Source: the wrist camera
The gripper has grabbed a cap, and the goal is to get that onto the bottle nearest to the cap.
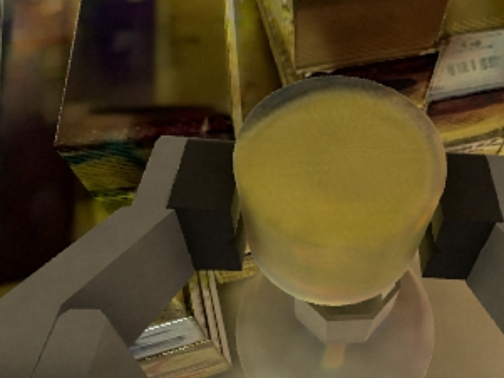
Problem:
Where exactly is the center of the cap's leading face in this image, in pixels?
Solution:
(333, 225)
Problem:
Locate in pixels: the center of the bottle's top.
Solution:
(346, 268)
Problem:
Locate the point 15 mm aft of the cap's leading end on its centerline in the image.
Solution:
(338, 183)
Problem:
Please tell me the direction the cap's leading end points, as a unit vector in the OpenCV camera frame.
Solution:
[-0.08, 0.53, 0.84]
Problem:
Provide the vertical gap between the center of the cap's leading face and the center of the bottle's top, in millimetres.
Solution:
27.4
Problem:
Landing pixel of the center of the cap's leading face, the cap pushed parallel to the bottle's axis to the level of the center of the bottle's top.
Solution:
(327, 277)
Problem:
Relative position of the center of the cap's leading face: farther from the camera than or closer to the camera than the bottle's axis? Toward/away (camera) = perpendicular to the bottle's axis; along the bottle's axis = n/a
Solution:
closer
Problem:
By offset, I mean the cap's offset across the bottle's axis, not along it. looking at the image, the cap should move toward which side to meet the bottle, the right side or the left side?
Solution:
the right side
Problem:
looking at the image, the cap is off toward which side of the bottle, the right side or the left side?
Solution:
the left side
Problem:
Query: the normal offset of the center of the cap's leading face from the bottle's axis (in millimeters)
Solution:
5.2
